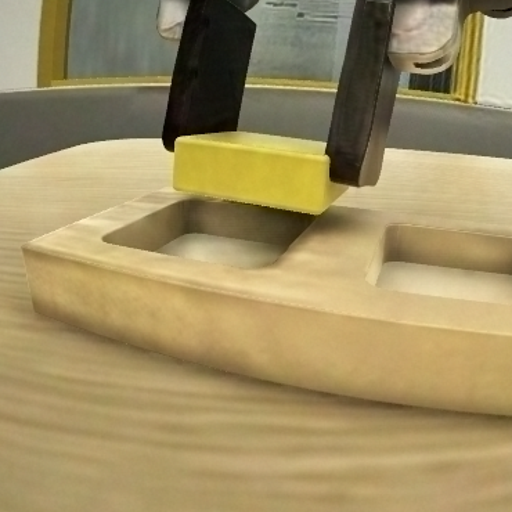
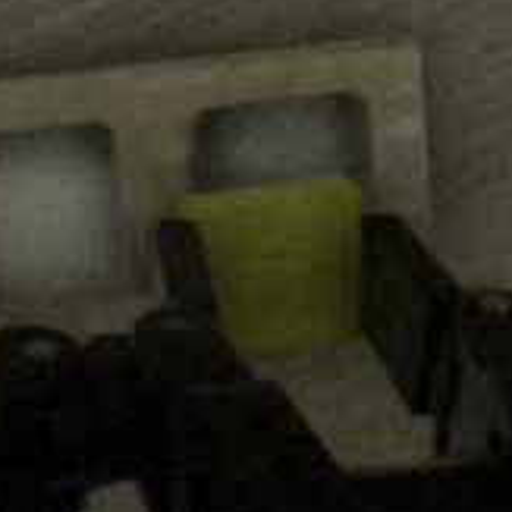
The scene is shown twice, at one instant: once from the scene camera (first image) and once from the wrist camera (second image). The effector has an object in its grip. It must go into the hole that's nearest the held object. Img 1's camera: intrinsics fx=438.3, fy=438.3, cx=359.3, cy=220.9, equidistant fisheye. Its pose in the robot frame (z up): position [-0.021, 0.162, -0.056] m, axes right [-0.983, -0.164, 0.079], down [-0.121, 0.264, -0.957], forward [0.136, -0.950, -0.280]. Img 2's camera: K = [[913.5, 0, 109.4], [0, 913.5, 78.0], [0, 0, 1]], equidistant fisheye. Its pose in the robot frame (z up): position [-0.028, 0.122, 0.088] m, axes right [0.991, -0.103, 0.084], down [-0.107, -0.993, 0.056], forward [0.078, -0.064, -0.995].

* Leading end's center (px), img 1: (267, 190)
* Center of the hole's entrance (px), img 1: (215, 225)
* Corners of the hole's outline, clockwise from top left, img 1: (92, 239), (187, 197), (321, 213), (264, 271)
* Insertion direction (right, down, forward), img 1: [-0.08, 0.96, 0.28]
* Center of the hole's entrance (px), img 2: (290, 189)
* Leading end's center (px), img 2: (269, 259)
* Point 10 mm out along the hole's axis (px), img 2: (305, 198)
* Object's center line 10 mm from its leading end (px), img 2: (280, 275)
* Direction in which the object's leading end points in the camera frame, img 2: [-0.04, -0.10, 0.99]
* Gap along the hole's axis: 5.5 mm
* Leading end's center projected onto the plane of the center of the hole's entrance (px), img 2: (262, 252)
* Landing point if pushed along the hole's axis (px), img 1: (266, 214)
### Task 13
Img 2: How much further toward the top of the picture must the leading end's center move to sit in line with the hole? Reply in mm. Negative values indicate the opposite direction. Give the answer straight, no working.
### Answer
12.5
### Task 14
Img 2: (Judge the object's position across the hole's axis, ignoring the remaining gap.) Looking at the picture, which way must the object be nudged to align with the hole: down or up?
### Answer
Up
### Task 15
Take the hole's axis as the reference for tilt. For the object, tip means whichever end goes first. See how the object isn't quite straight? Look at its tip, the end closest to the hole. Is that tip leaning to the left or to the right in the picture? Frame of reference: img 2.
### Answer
Right
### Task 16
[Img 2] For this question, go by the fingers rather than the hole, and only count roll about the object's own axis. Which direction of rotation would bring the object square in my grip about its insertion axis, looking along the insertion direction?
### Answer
Clockwise
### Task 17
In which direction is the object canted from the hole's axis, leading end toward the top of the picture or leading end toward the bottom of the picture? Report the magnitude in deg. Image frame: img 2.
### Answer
Up, 3 deg
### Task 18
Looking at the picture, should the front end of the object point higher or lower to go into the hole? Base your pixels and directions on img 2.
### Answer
lower
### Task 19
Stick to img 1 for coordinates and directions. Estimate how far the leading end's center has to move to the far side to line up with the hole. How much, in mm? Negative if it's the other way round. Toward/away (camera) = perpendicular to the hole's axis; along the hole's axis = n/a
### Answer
-8.2
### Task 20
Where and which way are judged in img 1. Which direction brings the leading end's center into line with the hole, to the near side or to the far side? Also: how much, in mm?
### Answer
Near side, 8.2 mm
